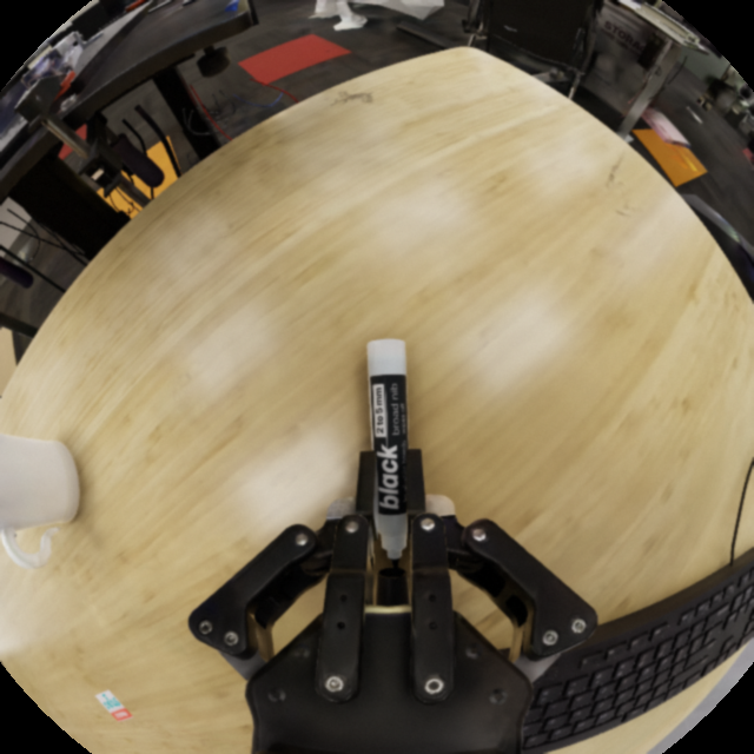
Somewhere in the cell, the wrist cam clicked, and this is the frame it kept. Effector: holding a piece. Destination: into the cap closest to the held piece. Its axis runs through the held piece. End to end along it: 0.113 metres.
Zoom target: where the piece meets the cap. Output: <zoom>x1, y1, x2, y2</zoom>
<zoom>320, 500, 440, 620</zoom>
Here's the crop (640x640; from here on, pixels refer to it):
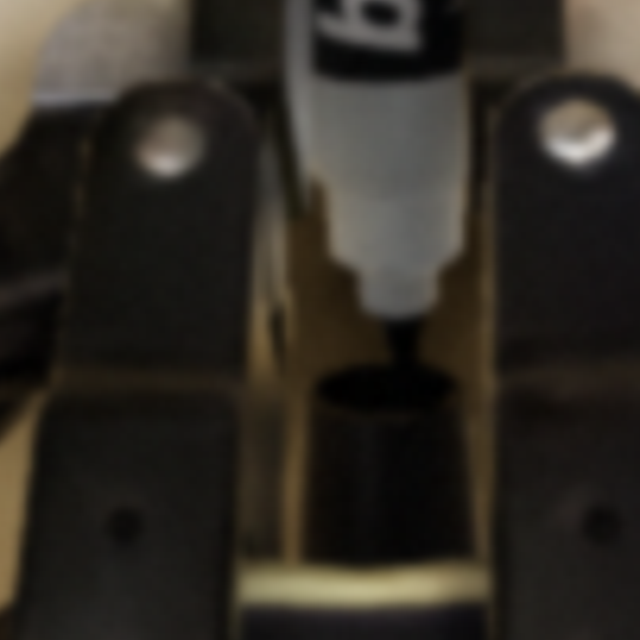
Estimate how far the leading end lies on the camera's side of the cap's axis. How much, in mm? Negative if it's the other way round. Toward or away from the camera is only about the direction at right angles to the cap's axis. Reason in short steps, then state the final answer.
Leading end at (401, 367), cap at (385, 388)
Gap along the axis ≈ 1.5 mm
Pushed straight in, it lands at (402, 381)
Its miss has a component of 6.4 px away from the camera
Scale that way ≈ 3.99 px/mm
Offset = 6.4 / 3.99 = 1.6 mm
Answer: -1.6
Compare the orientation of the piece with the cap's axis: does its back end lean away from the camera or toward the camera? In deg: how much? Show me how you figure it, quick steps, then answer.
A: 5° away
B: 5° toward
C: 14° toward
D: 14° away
If it were straight, the piece would be seen about 67° from end-on
It's seen about 62° from end-on
Its back end leans 67 - 62 = 5° toward the camera, so its leading end points away from the camera
Answer: B
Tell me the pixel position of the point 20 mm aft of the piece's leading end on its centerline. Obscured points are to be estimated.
(395, 180)
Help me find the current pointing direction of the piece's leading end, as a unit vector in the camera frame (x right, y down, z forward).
[0.04, 0.99, -0.11]
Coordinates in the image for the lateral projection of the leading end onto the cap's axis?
(385, 374)
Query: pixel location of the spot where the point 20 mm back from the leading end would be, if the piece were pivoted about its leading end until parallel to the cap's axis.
(397, 174)
